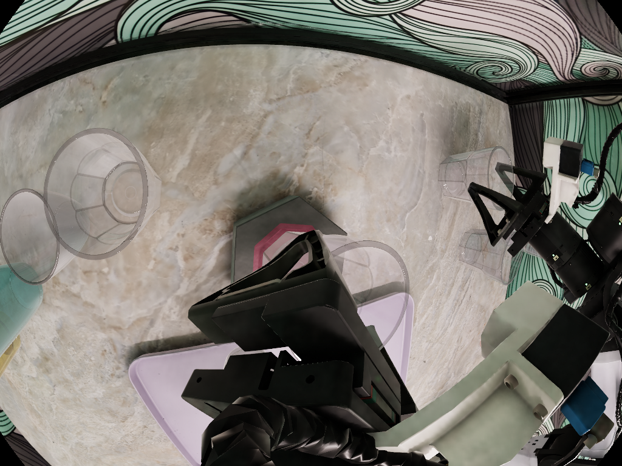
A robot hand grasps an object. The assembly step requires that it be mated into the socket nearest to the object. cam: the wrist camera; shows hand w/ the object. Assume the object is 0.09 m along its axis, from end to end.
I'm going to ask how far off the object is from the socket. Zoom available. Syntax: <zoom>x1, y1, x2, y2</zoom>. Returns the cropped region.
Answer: <zoom>230, 200, 350, 320</zoom>
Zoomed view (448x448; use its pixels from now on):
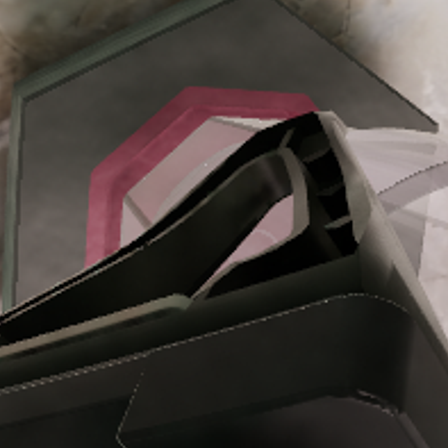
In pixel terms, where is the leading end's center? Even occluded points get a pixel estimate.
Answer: [248, 250]
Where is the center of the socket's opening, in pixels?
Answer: [233, 237]
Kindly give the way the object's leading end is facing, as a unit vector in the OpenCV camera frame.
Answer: [-0.42, -0.18, 0.89]
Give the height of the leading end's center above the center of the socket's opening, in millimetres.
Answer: 18.2
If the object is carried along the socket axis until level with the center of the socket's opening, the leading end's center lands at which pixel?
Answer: [225, 229]
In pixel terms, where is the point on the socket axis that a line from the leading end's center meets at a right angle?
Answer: [257, 258]
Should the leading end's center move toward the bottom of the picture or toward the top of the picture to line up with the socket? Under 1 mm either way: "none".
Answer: down
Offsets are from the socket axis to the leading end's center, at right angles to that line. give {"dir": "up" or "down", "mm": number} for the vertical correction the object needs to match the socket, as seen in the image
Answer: {"dir": "down", "mm": 2.1}
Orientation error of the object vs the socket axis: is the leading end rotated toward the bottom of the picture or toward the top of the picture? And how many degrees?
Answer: 2° up
